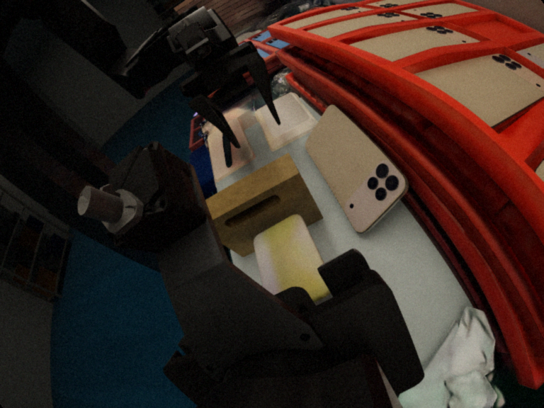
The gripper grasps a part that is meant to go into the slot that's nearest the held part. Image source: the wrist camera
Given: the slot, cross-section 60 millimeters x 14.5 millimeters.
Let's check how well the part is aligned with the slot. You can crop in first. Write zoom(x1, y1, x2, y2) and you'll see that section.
zoom(170, 140, 360, 330)
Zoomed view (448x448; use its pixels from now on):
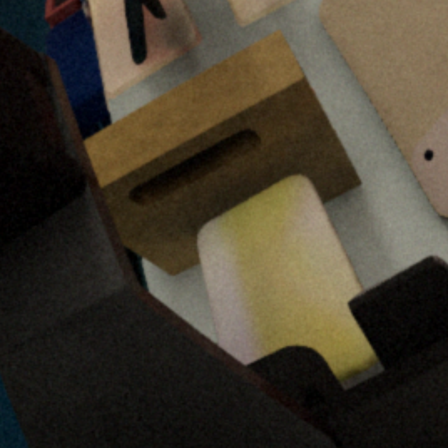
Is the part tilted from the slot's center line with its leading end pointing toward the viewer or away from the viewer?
away
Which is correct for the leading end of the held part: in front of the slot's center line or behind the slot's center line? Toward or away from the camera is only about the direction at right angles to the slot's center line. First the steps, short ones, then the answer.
Leading end at [250, 203], slot at [193, 169]
Gap along the axis ≈ 12.1 mm
Pushed straight in, it lands at [243, 181]
Its miss has a component of 25.7 px away from the viewer
Scale that way ≈ 1.45 px/mm
Offset = 25.7 / 1.45 = 17.7 mm
Answer: behind
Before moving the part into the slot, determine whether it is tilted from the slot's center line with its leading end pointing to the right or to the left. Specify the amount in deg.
1° right
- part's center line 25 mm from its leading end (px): [264, 245]
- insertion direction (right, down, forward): [-0.25, -0.73, 0.63]
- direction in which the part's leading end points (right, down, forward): [-0.21, -0.58, 0.79]
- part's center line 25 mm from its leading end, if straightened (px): [267, 252]
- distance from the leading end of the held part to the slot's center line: 25.6 mm
